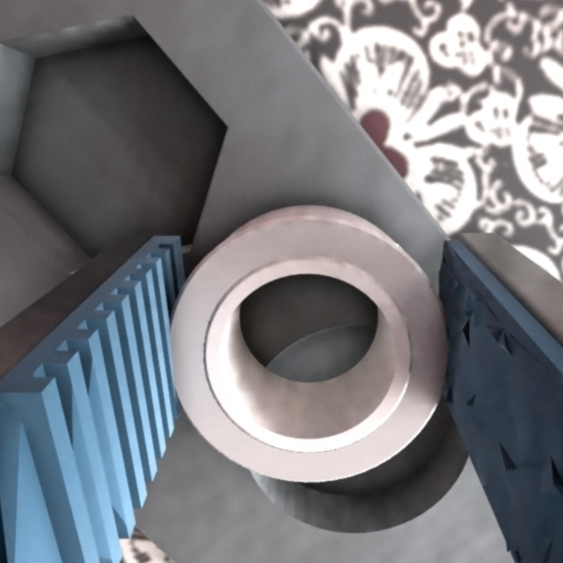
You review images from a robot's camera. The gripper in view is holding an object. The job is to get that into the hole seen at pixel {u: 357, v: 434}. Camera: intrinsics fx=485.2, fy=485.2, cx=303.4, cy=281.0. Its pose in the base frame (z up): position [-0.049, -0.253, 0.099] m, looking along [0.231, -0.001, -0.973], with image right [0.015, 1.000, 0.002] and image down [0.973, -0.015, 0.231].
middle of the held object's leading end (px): (308, 318)
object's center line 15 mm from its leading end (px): (307, 349)
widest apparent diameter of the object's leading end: 225 px
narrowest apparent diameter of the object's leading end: 214 px
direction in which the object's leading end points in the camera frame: [0.02, -0.23, 0.97]
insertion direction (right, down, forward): [0.00, -0.23, 0.97]
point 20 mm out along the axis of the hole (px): (372, 507)
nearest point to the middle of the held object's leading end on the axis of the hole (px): (357, 436)
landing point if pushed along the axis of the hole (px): (308, 317)
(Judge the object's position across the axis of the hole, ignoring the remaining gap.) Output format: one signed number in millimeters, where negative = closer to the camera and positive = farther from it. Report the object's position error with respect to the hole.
-24.1
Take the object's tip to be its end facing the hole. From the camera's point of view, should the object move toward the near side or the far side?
Toward the far side.
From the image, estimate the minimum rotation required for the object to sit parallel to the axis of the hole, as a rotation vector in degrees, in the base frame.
[-1, 0, 0]
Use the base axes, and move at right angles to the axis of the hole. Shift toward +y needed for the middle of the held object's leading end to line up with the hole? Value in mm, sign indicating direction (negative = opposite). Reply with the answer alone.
8.9
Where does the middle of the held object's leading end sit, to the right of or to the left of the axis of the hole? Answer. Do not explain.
left
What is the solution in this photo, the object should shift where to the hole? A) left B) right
B
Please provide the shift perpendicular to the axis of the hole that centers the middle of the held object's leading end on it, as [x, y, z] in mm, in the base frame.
[23.1, 8.9, 0.0]
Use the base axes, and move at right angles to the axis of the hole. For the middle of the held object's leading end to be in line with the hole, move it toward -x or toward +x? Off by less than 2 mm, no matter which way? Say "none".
+x
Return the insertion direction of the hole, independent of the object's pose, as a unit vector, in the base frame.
[0.00, 0.00, -1.00]
